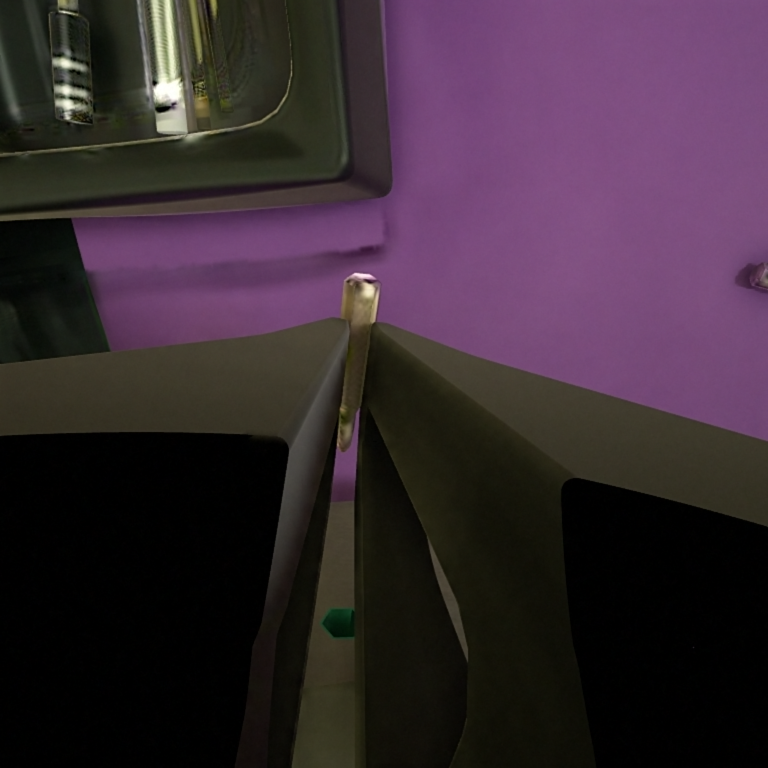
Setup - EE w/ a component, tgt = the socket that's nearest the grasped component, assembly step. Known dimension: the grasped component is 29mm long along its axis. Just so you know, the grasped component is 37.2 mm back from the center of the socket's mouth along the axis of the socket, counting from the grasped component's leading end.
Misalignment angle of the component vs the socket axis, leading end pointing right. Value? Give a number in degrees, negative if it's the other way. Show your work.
Leading end at (342, 449)
20 mm back along its center line: (356, 340)
If it were straight, that would be at (353, 329)
The difference has a component of 4.1 px right
At about 6.87 px/mm, that's 4.1 / 6.87 = 0.6 mm
Its tail end leans asin(0.6 / 20) = 2° that way, so its leading end points left
=> -2
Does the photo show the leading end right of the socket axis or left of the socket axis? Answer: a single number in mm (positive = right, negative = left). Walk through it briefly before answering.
Leading end at (342, 449), socket at (343, 622)
Gap along the axis ≈ 37.2 mm
Pushed straight in, it lands at (326, 633)
Its miss has a component of 15.1 px left
Scale that way ≈ 5.4 px/mm
Offset = 15.1 / 5.4 = 2.8 mm
=> -2.8
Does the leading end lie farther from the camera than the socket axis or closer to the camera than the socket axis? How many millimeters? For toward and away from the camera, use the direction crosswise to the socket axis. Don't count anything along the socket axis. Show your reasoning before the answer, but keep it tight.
Leading end at (342, 449), socket at (343, 622)
Gap along the axis ≈ 37.2 mm
Pushed straight in, it lands at (326, 633)
Its miss has a component of 11.7 px closer to the camera
Scale that way ≈ 4.02 px/mm
Offset = 11.7 / 4.02 = 2.9 mm
=> 2.9 mm closer
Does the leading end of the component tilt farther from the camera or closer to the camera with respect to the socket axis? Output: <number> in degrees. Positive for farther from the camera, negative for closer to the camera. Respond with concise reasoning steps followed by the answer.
If it were straight, the component would be seen about 64° from end-on
It's seen about 51° from end-on
Its tail end leans 64 - 51 = 13° closer to the camera, so its leading end points farther from the camera
=> 13
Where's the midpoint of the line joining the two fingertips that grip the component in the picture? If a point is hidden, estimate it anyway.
(354, 360)
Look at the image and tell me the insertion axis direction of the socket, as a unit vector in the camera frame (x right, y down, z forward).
[-0.10, 0.94, 0.32]
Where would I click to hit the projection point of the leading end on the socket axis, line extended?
(360, 443)
